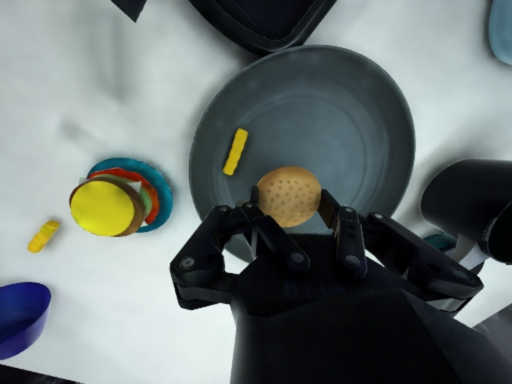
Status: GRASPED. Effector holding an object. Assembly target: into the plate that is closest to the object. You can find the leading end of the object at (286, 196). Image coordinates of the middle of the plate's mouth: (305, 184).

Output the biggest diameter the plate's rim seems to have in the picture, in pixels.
234 px
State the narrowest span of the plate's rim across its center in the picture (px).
207 px
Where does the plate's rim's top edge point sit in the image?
(320, 47)
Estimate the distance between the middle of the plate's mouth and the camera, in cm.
19.1 cm
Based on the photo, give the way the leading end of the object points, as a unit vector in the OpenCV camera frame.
[0.00, -0.45, 0.89]
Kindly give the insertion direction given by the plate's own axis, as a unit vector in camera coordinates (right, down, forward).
[-0.08, -0.35, 0.93]
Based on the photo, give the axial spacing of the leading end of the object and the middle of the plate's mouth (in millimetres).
11.3 mm
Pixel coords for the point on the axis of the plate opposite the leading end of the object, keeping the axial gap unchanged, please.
(309, 188)
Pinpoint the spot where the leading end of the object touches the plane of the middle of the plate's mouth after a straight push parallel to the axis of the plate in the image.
(284, 192)
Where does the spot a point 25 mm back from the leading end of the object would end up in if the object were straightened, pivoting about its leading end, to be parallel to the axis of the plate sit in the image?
(293, 206)
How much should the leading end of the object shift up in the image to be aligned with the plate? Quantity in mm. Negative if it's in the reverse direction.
8.2
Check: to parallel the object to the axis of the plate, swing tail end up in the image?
Yes
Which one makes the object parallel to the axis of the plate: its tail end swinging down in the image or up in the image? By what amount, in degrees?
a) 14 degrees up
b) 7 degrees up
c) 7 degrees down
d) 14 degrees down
b
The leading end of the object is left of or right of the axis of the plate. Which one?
Left
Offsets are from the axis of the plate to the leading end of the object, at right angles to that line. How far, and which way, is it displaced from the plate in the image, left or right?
23.4 mm left
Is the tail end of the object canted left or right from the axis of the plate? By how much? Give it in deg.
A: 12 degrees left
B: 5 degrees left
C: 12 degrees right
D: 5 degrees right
B
